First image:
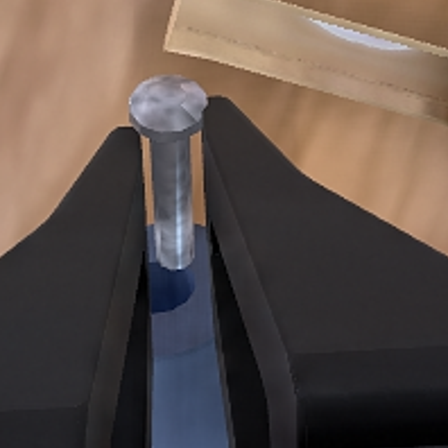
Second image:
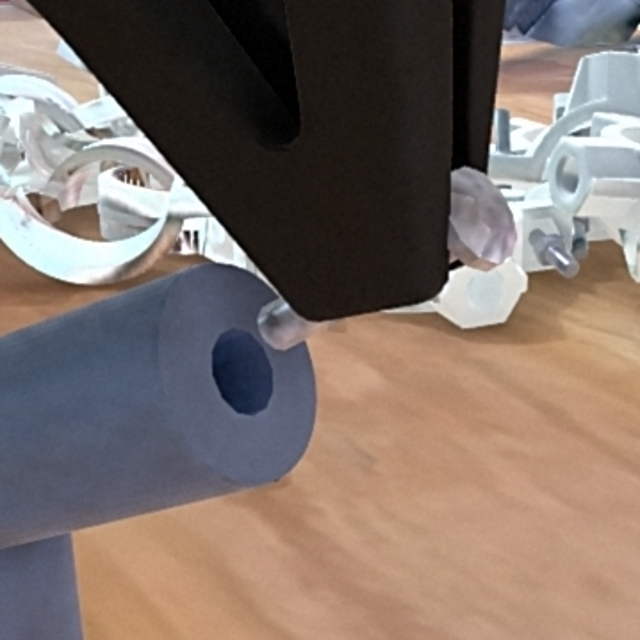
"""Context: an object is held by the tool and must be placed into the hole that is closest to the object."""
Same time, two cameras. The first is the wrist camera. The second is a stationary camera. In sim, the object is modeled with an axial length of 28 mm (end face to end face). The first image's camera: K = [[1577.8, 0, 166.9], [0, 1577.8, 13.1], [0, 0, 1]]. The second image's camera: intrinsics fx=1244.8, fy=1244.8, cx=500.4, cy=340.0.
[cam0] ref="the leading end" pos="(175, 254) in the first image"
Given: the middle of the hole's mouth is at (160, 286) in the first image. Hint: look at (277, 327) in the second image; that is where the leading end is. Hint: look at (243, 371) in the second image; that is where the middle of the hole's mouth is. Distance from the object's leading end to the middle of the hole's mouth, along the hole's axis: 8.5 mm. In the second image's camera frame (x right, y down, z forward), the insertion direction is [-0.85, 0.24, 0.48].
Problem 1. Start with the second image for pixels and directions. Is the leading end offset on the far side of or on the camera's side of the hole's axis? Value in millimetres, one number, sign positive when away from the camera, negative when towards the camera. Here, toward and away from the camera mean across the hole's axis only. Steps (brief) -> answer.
The second image: leading end at (277, 327), hole at (243, 371)
The first image: leading end at (175, 254), hole at (160, 286)
Let g be the gap along the axis, d the offset away from the second image's camera, and s the offset downward in the second image
s ≈ -3.1 mm
In the second image it looks 4.2 mm out along the axis: 0.76 g + 0.65 d + 0.01 s = 4.2
In the first image it looks 2.6 mm across the axis (right is positive): -0.97 d + 0.26 s = 2.6
Solving: g = 8.6 mm, d = -3.5 mm
Answer: -3.5
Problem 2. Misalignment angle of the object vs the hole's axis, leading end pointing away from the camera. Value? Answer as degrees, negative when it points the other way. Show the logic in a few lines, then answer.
Leading end at (277, 327)
20 mm back along its center line: (425, 246)
If it were straight, that would be at (455, 270)
The difference has a component of 17.6 px towards the camera
At about 5.96 px/mm, that's 17.6 / 5.96 = 3.0 mm
Its rear end leans asin(3.0 / 20) = 9° that way, so its leading end points away from the camera
Answer: 9
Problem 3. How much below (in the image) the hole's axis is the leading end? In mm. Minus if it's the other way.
-3.1
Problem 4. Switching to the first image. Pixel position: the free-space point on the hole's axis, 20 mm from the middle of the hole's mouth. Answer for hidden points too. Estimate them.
(130, 166)
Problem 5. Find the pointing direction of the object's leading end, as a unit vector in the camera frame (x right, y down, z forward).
[0.03, 0.71, 0.70]
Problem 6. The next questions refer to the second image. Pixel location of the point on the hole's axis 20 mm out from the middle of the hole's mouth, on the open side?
(406, 322)
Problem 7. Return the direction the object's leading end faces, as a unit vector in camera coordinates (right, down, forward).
[-0.73, 0.33, 0.60]
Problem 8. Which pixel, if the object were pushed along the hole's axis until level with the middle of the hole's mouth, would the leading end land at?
(210, 348)
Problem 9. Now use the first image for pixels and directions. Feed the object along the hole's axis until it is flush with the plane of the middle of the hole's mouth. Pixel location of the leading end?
(186, 303)
